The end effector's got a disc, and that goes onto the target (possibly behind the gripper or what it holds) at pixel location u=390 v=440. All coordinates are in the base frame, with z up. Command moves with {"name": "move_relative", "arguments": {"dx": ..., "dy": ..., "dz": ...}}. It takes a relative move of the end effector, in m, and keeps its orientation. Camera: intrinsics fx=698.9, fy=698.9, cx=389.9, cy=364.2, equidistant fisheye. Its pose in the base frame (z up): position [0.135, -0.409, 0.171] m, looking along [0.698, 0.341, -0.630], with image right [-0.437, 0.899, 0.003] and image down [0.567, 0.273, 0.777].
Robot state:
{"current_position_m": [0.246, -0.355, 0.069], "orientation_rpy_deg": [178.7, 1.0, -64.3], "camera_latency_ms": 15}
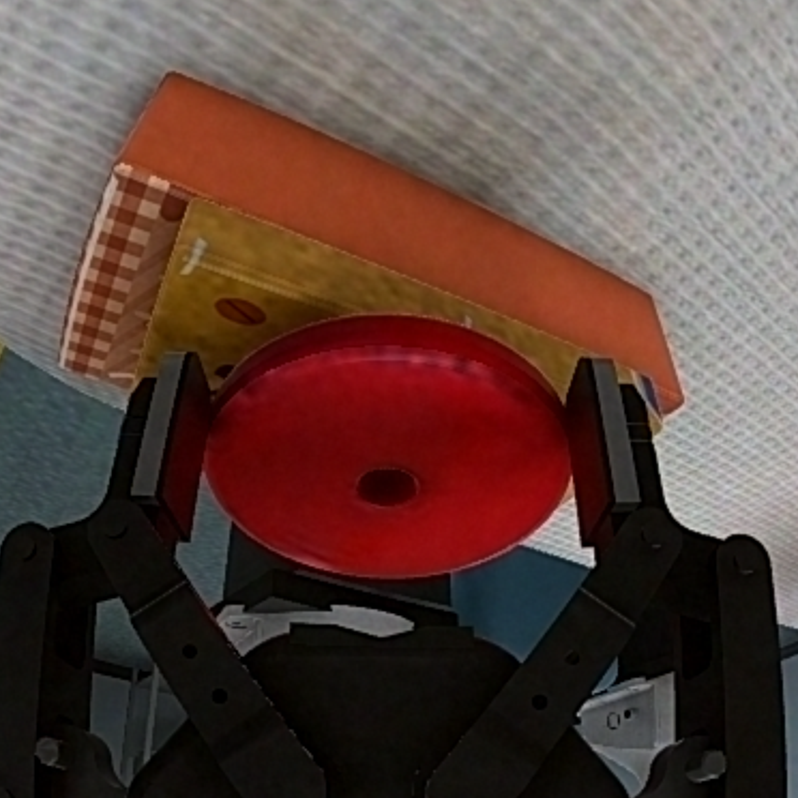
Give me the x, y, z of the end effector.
[0.246, -0.355, 0.069]
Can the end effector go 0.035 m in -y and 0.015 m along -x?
{"name": "move_relative", "arguments": {"dx": -0.015, "dy": -0.035, "dz": 0.000}}
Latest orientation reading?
[178.7, 1.0, -64.3]
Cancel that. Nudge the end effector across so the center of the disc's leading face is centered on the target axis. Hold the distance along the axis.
{"name": "move_relative", "arguments": {"dx": 0.016, "dy": 0.008, "dz": 0.000}}
